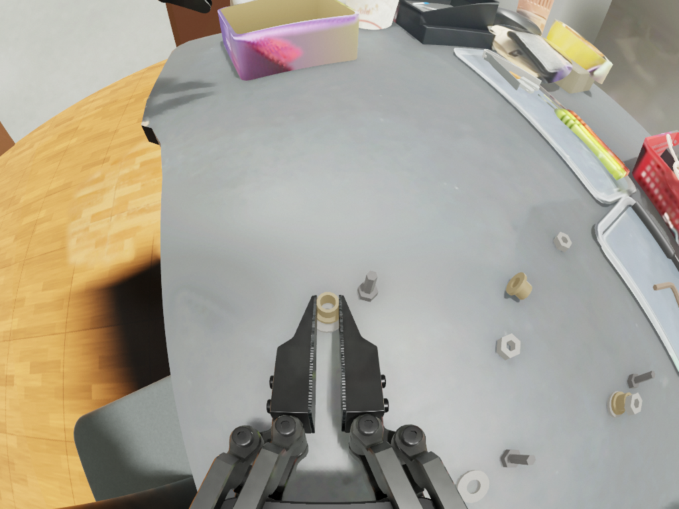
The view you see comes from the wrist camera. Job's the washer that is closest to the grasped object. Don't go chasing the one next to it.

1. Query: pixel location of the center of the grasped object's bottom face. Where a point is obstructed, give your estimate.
[328, 309]
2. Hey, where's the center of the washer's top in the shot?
[326, 315]
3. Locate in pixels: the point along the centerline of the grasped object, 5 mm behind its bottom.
[327, 305]
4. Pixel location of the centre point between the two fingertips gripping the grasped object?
[327, 295]
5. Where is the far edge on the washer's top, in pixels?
[326, 299]
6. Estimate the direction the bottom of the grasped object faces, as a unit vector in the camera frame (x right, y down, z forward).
[-0.03, 0.53, 0.85]
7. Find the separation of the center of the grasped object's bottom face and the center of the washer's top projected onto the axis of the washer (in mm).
1 mm
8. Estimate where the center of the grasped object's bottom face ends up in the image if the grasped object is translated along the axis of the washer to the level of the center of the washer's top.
[328, 310]
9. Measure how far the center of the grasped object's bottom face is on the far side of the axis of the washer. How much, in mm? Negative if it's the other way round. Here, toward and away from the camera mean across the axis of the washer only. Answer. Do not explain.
2
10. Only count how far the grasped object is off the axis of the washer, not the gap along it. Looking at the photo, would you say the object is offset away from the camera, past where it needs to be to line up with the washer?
Yes
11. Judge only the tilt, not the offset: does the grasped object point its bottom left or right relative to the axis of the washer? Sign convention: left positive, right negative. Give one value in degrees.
0
